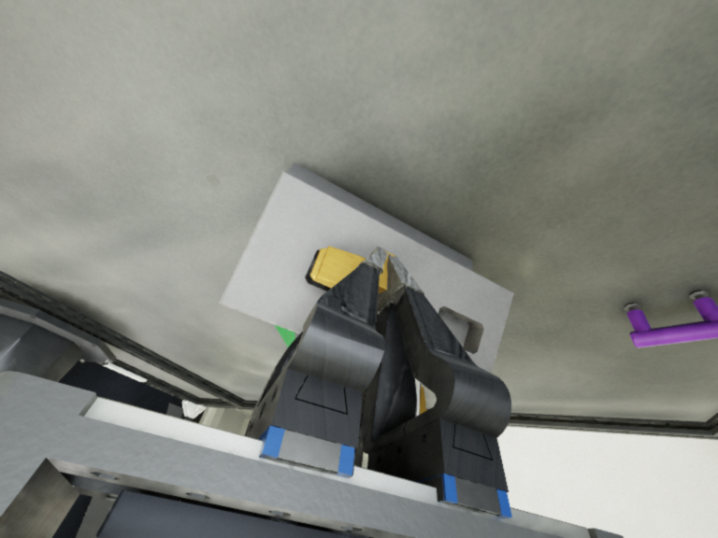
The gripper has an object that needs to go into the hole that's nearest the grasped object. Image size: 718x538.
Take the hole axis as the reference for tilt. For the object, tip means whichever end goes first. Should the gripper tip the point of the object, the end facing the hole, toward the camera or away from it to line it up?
Away from it
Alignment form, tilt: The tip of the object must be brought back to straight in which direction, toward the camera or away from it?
The tip must be brought back 7° away from the camera.
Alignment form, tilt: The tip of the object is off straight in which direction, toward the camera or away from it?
The tip is off straight by 7° toward the camera.
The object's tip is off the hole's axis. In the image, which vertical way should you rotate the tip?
Up
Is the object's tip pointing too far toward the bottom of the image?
Yes
